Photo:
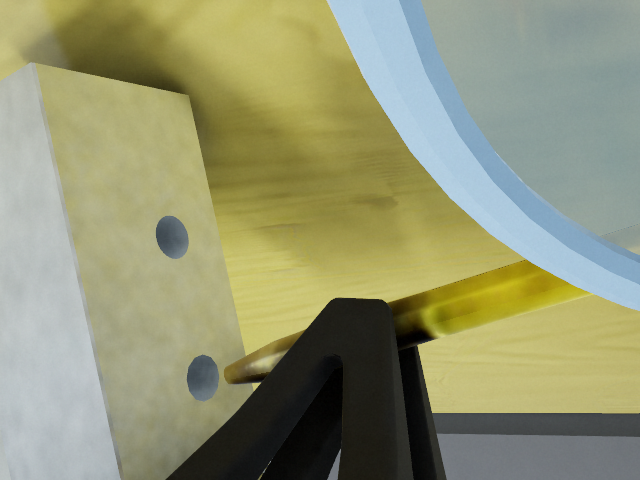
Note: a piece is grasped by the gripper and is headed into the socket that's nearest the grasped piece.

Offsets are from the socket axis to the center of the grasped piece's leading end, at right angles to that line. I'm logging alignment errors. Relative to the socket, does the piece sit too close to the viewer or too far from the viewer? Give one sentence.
It sits too close to the viewer.

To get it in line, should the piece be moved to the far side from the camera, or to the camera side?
To the far side from the camera, 3.9 mm.

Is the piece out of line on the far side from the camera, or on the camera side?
On the camera side, 3.9 mm.

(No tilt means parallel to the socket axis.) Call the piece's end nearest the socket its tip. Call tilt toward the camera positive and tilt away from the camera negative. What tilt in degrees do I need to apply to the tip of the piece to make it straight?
-4°

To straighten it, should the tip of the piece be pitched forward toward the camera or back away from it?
The tip should be pitched back away from the camera.

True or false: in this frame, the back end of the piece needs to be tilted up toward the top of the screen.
False
